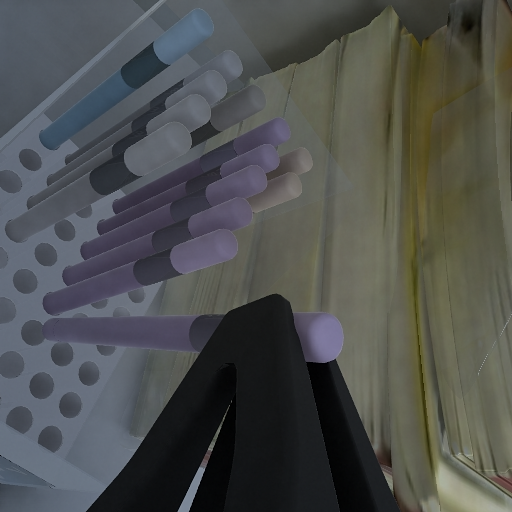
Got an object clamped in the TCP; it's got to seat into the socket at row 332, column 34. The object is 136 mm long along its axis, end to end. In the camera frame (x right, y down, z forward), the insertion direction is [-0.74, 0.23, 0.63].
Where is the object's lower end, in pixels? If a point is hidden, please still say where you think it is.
(52, 329)

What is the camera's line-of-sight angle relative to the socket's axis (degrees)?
26.5°

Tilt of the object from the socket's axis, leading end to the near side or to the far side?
far side

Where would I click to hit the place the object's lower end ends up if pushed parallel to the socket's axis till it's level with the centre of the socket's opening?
(48, 330)

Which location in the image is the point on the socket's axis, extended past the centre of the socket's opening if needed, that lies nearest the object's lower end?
(38, 331)

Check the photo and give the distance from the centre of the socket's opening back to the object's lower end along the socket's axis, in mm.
3 mm

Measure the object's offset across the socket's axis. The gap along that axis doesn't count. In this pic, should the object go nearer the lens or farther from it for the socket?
Nearer

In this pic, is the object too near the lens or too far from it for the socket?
Too far

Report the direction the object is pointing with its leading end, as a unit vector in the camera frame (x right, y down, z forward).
[-0.65, 0.10, 0.75]
